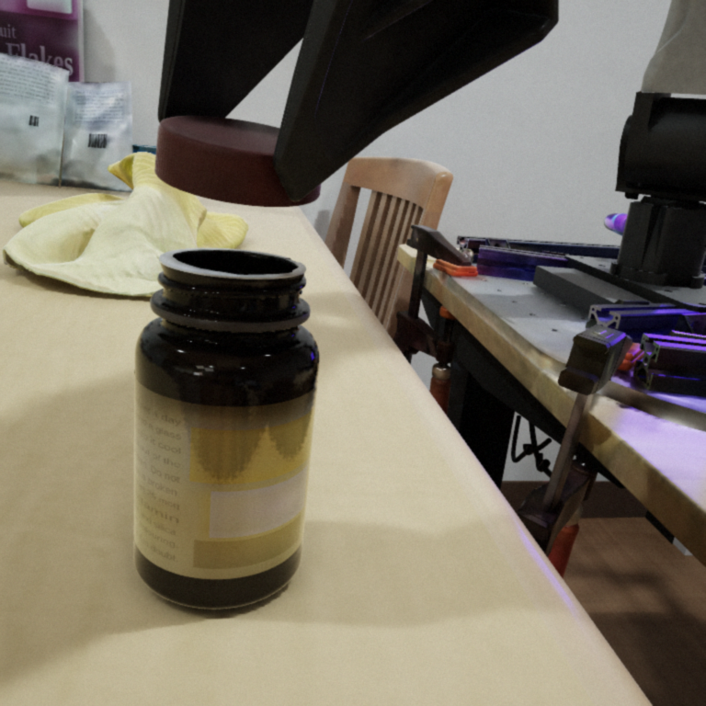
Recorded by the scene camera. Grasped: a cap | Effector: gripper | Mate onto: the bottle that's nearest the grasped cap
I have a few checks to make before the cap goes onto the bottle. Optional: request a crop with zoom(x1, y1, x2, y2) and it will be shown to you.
zoom(130, 90, 400, 360)
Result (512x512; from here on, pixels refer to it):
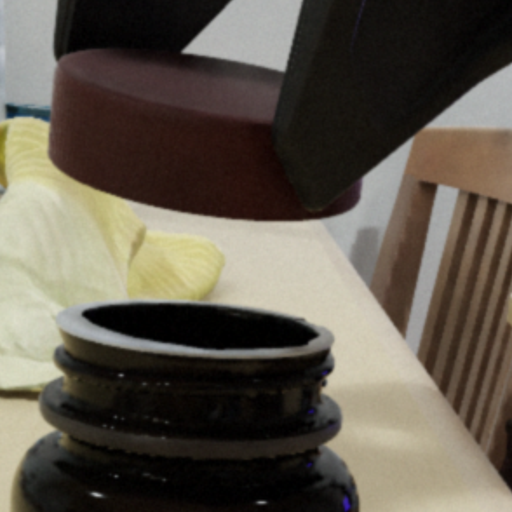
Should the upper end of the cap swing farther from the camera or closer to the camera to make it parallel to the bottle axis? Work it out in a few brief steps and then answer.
If it were straight, the cap would be seen about 86° from end-on
It's seen about 76° from end-on
Its upper end leans 86 - 76 = 10° closer to the camera, so its lower end points farther from the camera
Final answer: farther
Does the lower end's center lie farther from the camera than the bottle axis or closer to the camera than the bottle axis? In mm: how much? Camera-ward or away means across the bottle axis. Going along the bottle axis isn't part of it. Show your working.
Lower end at [208, 173], bottle at [198, 323]
Gap along the axis ≈ 18.8 mm
Pushed straight on, it lands at [201, 314]
Its miss has a component of 9.0 px farther from the camera
Scale that way ≈ 1.34 px/mm
Offset = 9.0 / 1.34 = 6.7 mm
Final answer: farther, 6.7 mm
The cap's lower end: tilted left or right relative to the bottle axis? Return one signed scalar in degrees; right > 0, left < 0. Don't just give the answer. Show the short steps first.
Lower end at [208, 173]
10 mm back along its center line: [215, 96]
If it were straight, that would be at [212, 94]
The difference has a component of 4.0 px right
At about 7.88 px/mm, that's 4.0 / 7.88 = 0.5 mm
Its upper end leans asin(0.5 / 10) = 3° that way, so its lower end points left
Final answer: -3
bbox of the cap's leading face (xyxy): [47, 131, 360, 222]
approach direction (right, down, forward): [-0.10, 0.95, 0.30]
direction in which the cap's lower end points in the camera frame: [-0.18, 0.87, 0.45]
